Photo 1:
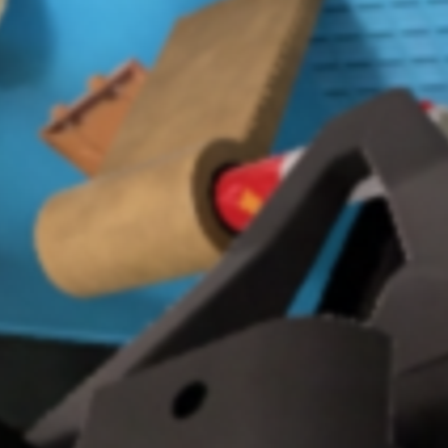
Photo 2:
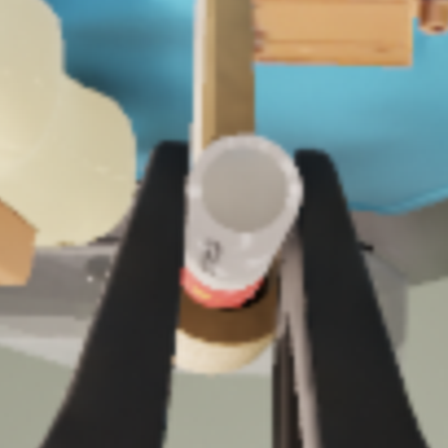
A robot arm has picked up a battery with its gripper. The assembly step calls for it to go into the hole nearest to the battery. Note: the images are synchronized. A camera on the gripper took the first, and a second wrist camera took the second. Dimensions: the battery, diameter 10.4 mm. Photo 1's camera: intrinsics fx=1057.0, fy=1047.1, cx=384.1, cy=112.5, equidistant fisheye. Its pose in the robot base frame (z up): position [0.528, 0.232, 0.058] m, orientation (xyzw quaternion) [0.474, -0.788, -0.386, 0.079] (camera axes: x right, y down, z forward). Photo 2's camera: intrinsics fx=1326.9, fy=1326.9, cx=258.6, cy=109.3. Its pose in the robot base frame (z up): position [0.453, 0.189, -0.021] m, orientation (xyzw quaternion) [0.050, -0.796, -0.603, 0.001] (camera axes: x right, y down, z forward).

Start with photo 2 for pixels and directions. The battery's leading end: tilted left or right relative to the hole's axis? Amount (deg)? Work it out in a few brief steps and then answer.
Leading end at (220, 266)
30 mm back along its center line: (235, 218)
If it were straight, that would be at (236, 220)
The difference has a component of 1.4 px left
At about 9.96 px/mm, that's 1.4 / 9.96 = 0.1 mm
Its tail end leans asin(0.1 / 30) = 0° that way
=> 0°

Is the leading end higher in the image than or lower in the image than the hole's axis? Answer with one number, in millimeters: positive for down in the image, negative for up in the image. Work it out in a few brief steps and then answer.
Leading end at (220, 266), hole at (228, 256)
Gap along the axis ≈ 0.2 mm
Pushed straight in, it lands at (220, 267)
Its miss has a component of 11.1 px down in the image
Scale that way ≈ 8.13 px/mm
Offset = 11.1 / 8.13 = 1.4 mm
=> 1.4

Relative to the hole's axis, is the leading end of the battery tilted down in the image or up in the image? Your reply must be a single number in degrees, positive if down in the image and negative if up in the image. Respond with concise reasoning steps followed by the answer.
Leading end at (220, 266)
30 mm back along its center line: (235, 218)
If it were straight, that would be at (236, 220)
The difference has a component of 1.8 px up in the image
At about 9.83 px/mm, that's 1.8 / 9.83 = 0.2 mm
Its tail end leans asin(0.2 / 30) = 0° that way
=> 0

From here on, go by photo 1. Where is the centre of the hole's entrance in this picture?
(236, 200)

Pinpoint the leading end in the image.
(231, 202)

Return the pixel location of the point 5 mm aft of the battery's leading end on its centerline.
(253, 196)

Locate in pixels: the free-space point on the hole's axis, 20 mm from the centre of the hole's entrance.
(328, 174)

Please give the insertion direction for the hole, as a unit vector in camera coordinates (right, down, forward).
[-0.81, 0.25, 0.53]

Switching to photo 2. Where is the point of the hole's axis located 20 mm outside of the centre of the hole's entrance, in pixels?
(239, 226)

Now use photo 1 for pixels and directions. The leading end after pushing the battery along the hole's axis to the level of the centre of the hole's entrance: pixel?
(230, 202)
